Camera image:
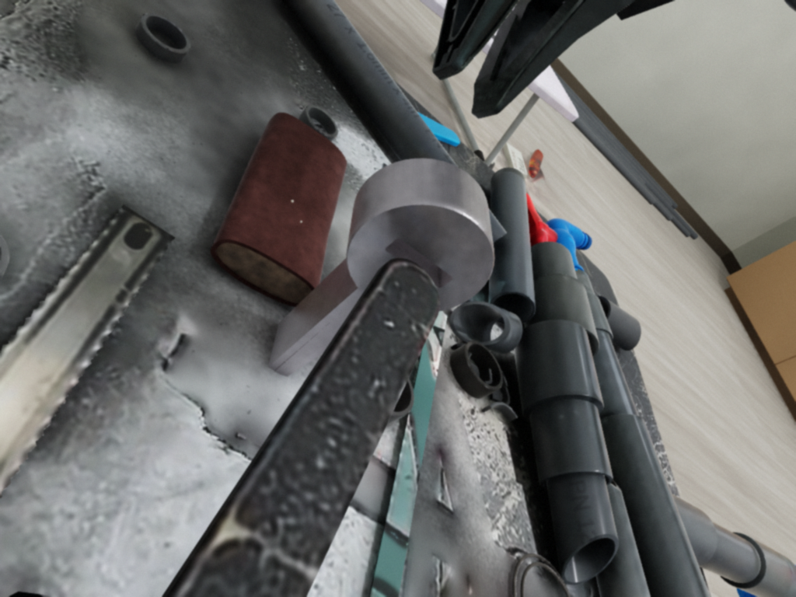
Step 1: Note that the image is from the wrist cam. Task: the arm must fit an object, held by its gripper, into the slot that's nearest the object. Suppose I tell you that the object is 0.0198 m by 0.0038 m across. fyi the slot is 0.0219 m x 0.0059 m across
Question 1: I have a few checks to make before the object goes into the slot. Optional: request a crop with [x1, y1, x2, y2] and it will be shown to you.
[270, 160, 550, 440]
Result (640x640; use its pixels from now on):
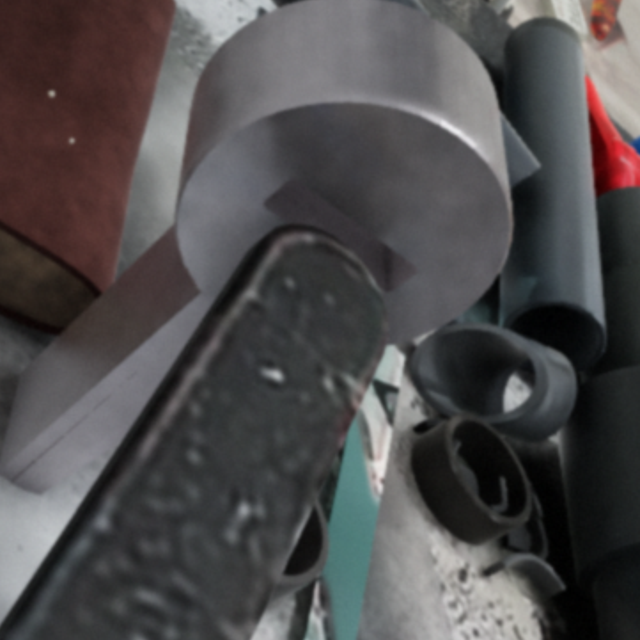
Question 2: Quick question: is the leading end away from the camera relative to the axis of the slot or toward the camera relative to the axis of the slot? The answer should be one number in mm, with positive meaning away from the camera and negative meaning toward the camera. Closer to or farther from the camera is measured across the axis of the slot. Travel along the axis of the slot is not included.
0
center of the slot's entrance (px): (342, 238)
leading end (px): (342, 255)
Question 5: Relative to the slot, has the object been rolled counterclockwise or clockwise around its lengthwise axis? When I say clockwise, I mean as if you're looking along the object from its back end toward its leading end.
counterclockwise
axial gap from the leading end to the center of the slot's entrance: 3 mm
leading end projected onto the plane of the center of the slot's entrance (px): (342, 238)
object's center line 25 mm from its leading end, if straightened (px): (341, 415)
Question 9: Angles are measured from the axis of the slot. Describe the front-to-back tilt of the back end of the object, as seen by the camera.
Leaning toward the camera
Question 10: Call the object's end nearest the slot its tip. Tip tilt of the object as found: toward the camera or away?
As found, the tip is tilted 7° away from the camera.
